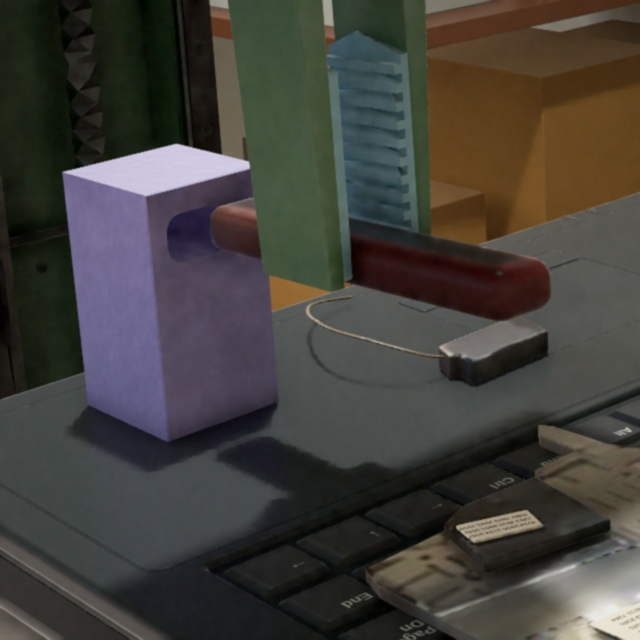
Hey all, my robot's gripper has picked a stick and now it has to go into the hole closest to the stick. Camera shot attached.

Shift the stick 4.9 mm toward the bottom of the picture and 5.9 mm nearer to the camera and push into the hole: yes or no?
Yes. It's already straight, so go ahead.
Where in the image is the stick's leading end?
(230, 221)
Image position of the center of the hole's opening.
(196, 233)
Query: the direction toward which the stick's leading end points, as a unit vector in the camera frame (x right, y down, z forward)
[-0.63, -0.18, 0.75]
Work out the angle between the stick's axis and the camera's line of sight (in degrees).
38
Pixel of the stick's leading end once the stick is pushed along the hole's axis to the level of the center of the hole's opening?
(221, 219)
